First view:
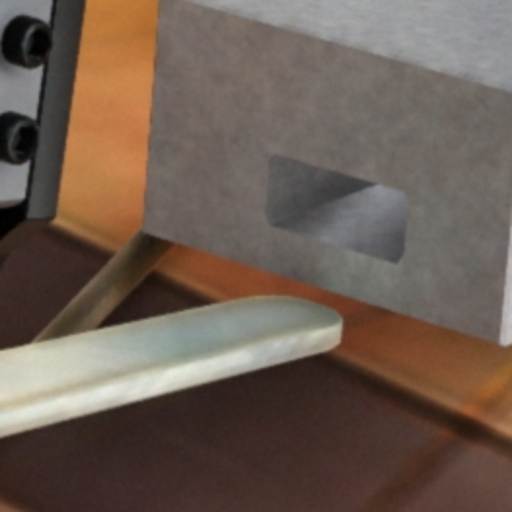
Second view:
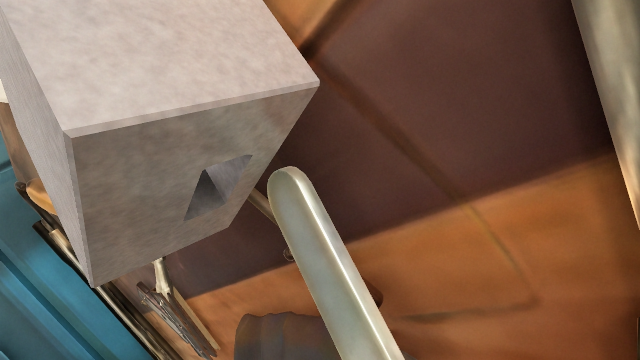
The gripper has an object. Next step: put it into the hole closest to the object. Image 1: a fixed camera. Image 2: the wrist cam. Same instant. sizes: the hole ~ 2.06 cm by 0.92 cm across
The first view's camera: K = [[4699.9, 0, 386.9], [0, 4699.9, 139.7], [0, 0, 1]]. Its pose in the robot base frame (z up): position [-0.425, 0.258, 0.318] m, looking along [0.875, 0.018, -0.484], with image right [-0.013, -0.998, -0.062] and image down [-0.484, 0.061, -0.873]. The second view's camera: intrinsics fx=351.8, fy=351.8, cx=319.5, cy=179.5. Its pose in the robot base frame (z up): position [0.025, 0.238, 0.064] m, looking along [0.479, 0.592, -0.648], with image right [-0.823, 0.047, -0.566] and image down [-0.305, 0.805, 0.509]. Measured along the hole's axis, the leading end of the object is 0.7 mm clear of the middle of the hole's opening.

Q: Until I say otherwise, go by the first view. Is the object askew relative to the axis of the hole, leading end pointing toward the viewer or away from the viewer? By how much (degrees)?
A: 2.2 deg toward

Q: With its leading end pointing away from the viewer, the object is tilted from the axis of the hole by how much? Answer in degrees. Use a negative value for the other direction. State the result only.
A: -2.2

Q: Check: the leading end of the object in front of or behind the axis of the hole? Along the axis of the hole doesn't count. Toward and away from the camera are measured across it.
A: behind

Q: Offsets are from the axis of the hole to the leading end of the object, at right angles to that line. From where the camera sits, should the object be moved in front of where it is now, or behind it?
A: in front

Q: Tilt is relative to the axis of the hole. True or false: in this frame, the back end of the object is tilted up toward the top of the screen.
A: True

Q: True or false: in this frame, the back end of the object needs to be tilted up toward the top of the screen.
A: False

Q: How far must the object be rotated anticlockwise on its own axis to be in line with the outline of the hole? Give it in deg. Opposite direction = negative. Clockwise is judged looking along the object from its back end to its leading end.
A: -0.4

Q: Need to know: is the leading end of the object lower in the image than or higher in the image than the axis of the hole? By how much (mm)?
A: 11.4 mm lower

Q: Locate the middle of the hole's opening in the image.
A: [335, 208]

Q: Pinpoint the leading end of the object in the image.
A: [320, 315]

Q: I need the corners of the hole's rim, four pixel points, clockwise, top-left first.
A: [269, 152], [409, 193], [402, 266], [264, 223]

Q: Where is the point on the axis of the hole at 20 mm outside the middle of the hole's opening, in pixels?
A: [238, 245]

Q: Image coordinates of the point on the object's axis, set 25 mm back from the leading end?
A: [185, 348]

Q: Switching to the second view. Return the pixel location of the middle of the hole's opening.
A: [215, 190]

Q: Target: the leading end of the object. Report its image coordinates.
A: [277, 171]

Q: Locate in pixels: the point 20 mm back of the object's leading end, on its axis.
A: [322, 260]

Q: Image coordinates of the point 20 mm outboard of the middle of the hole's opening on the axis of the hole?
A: [272, 287]

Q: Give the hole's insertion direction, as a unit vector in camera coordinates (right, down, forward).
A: [-0.54, -0.82, 0.21]

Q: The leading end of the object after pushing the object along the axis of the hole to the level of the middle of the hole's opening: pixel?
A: [275, 168]

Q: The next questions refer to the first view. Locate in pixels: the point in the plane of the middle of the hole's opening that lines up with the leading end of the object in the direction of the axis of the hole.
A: [323, 314]

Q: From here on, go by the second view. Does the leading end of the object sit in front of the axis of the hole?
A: no

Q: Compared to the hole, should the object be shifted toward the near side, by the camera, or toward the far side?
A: Toward the near side, 7.2 mm.
